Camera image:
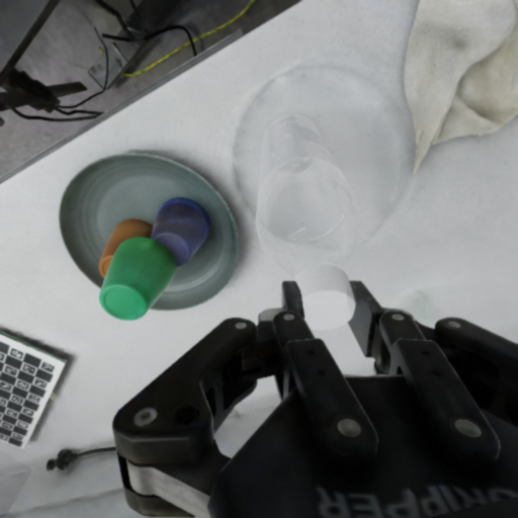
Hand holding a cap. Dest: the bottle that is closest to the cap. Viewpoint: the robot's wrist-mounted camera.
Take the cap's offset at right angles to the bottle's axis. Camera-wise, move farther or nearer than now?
Nearer
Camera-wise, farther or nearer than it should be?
Farther
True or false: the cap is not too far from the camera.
False
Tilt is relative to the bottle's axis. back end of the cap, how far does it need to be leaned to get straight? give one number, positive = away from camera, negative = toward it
-8°
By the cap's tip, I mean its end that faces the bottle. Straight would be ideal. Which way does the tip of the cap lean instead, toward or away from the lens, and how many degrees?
Toward the lens, 8°
